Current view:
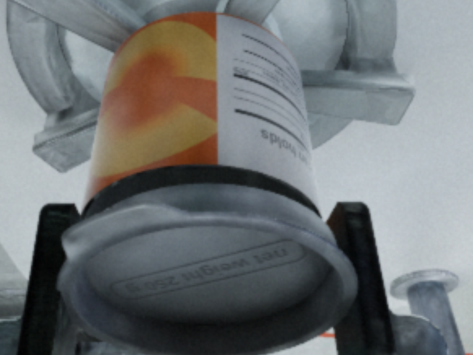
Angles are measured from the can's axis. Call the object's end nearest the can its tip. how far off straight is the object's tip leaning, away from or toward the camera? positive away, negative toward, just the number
+4.1°

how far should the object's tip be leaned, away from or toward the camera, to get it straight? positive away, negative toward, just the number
-4.1°

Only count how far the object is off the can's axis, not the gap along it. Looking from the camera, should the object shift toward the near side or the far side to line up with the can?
Far side

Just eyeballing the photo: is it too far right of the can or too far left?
It's too far right.

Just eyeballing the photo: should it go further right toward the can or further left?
It should go further left.
